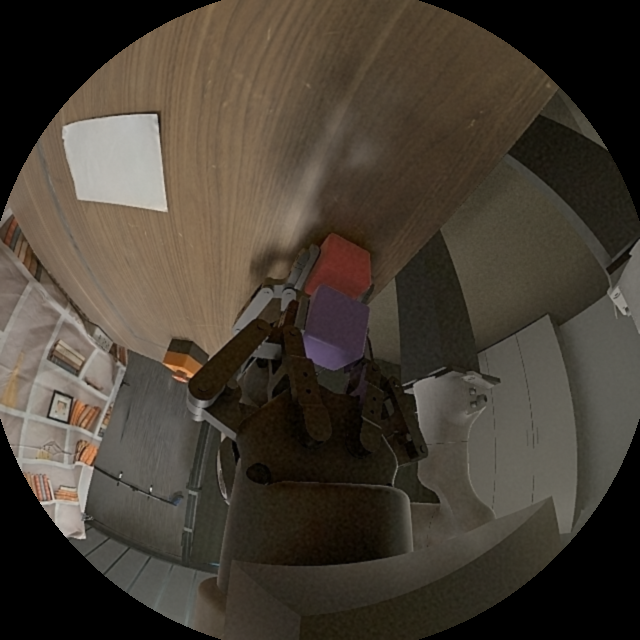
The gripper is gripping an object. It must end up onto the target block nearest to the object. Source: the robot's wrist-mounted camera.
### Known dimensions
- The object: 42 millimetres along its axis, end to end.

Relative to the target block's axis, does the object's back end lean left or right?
left
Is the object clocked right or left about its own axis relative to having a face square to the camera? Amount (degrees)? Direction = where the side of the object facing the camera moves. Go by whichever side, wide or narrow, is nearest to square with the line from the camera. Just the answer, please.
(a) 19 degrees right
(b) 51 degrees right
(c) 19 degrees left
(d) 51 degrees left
a
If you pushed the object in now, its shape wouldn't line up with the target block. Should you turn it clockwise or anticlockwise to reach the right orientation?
Turn it clockwise.
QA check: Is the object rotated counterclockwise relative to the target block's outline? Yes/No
Yes
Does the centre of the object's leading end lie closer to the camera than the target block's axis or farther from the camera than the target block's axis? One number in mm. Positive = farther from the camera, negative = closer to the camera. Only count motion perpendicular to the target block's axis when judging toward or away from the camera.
-0.1
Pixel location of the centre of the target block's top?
[336, 289]
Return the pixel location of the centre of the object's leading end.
[334, 306]
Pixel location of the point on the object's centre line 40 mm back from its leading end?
[322, 353]
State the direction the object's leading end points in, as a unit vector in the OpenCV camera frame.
[0.24, -0.82, 0.51]
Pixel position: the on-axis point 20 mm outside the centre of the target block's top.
[334, 309]
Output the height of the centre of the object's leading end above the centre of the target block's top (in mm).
17.3 mm
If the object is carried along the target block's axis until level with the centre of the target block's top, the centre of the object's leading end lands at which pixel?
[336, 289]
